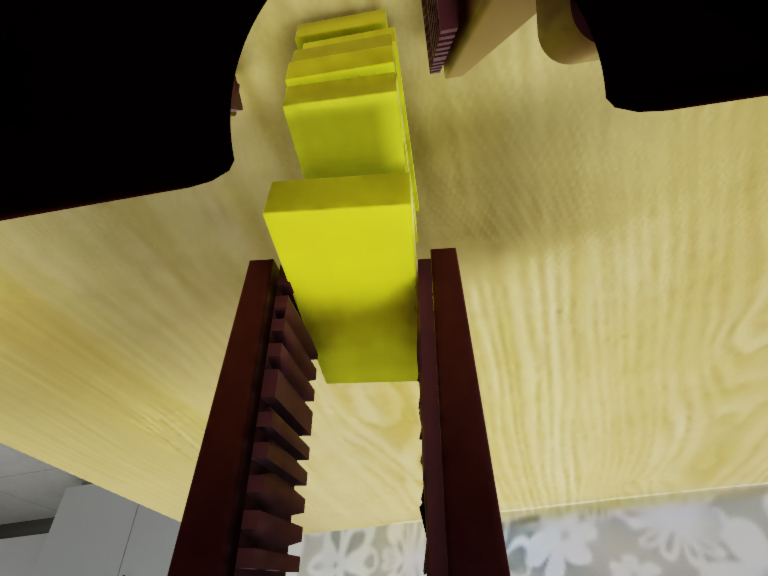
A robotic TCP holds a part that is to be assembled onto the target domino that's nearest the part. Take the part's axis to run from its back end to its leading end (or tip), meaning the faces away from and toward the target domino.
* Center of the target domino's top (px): (360, 201)
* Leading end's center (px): (361, 281)
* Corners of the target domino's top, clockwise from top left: (280, 105), (398, 89), (417, 270), (333, 279)
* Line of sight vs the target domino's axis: 39°
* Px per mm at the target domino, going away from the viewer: 3.8
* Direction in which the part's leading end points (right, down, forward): [0.03, -0.75, 0.66]
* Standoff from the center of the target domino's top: 21.6 mm
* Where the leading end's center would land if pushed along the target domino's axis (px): (361, 203)
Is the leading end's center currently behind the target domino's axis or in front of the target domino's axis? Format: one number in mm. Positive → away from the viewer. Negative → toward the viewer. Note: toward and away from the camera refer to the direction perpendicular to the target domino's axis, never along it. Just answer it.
0.5
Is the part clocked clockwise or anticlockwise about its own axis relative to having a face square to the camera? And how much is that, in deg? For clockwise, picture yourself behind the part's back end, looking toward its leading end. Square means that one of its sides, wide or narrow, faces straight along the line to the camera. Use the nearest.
11° anticlockwise
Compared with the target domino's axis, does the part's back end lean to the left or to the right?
Left
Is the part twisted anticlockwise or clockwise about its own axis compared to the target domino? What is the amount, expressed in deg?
1° clockwise
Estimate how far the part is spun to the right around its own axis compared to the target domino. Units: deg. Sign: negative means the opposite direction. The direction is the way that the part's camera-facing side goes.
1
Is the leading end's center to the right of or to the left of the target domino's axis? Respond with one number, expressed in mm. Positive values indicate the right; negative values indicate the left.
0.3
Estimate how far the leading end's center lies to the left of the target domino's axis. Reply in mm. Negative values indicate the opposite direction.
-0.3
